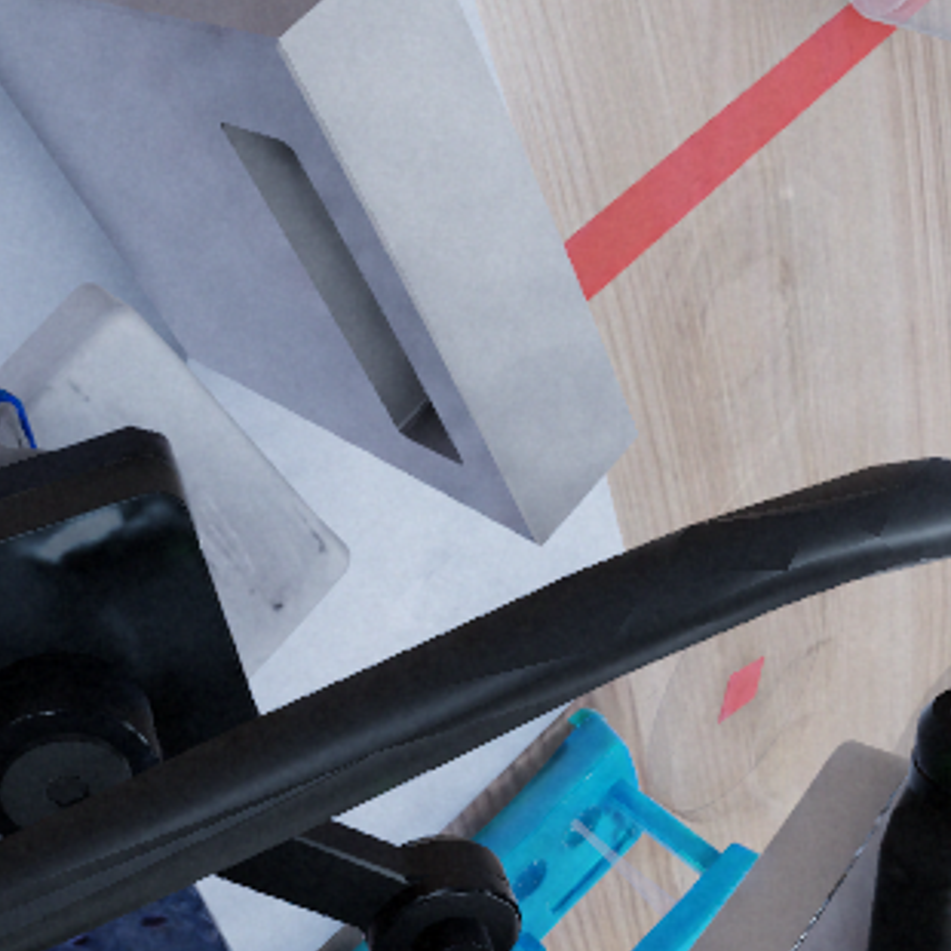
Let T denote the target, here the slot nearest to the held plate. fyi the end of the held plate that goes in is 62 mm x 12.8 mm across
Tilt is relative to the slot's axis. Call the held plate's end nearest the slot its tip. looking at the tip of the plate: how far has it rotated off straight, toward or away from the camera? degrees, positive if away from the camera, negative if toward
-6°
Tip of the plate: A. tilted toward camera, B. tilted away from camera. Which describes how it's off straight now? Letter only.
A
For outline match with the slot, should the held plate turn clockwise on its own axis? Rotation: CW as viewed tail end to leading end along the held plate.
yes
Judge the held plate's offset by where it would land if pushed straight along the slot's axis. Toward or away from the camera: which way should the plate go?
Toward the camera
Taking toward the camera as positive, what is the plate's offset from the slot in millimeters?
-11 mm
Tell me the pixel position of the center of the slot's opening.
(352, 305)
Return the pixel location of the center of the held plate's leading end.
(235, 424)
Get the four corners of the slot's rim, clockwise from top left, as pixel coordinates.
(216, 120), (289, 142), (467, 469), (400, 434)
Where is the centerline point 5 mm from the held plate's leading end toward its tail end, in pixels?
(211, 450)
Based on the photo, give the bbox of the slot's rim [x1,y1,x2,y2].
[216, 120, 467, 469]
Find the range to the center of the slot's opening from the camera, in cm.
20.7 cm
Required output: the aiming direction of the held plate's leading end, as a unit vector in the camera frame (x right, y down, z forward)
[0.68, -0.73, 0.07]
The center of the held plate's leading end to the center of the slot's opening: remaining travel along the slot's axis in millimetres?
21 mm
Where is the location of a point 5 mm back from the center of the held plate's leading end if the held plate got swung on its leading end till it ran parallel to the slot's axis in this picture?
(211, 449)
